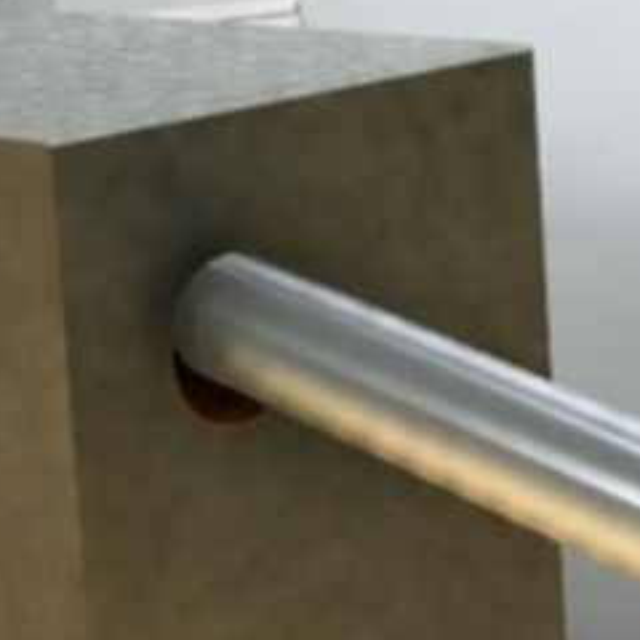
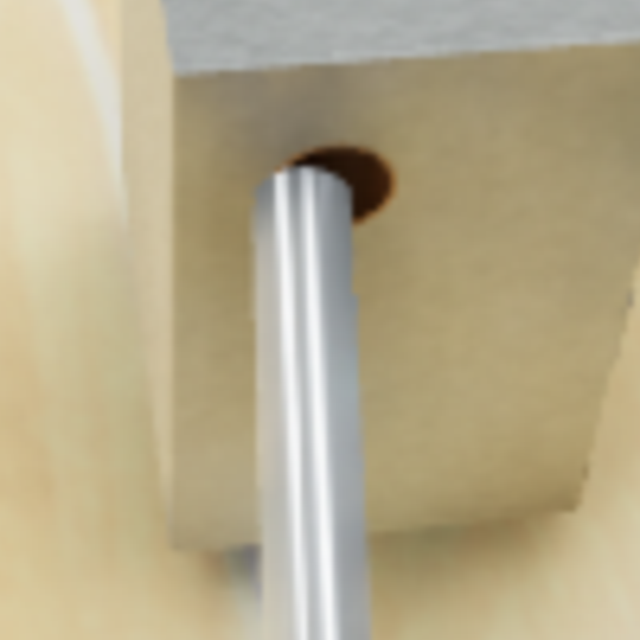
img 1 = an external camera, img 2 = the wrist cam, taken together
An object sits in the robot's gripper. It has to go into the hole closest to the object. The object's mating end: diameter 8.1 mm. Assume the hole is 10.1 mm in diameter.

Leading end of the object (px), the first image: (222, 312)
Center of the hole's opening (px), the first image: (236, 345)
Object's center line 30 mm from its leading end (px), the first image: (536, 452)
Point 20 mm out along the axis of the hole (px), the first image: (462, 379)
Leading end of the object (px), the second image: (301, 190)
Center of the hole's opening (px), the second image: (331, 189)
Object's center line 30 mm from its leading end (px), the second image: (312, 535)
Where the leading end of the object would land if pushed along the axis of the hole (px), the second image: (297, 167)
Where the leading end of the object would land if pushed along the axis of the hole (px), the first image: (195, 308)
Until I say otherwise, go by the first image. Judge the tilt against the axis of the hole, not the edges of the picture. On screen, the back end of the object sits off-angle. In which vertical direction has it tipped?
Down
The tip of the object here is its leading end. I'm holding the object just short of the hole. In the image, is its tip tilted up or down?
Up
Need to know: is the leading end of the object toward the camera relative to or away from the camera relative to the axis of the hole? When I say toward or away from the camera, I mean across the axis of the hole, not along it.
Toward
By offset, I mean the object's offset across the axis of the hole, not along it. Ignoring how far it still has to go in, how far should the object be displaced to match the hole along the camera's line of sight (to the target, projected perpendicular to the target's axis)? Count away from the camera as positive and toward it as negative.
+3.8 mm
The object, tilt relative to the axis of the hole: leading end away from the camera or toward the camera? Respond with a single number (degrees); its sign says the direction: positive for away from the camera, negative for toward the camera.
+3
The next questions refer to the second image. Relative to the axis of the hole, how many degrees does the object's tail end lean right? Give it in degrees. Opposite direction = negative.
-8
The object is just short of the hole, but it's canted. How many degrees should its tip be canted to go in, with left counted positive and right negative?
+8°
